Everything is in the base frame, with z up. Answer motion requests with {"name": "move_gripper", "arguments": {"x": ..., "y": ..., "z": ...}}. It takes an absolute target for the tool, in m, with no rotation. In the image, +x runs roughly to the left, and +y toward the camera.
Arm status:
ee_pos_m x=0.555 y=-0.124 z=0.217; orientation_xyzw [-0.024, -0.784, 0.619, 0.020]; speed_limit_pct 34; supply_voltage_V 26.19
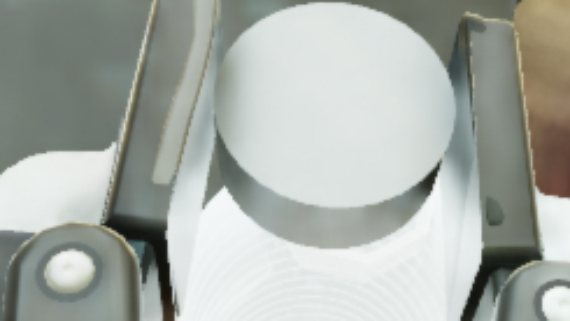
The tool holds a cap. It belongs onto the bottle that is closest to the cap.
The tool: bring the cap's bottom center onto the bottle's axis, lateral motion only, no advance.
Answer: {"name": "move_gripper", "arguments": {"x": 0.551, "y": -0.123, "z": 0.217}}
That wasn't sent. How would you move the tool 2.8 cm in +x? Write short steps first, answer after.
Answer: Now at x=0.555 y=-0.124 z=0.217
Move by x=0.028 y=0.000 z=0.000
x: 0.555 + 0.028 = 0.583
y: -0.124 + 0.000 = -0.124
z: 0.217 + 0.000 = 0.217
Answer: {"name": "move_gripper", "arguments": {"x": 0.583, "y": -0.124, "z": 0.217}}
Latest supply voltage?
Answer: 26.19 V
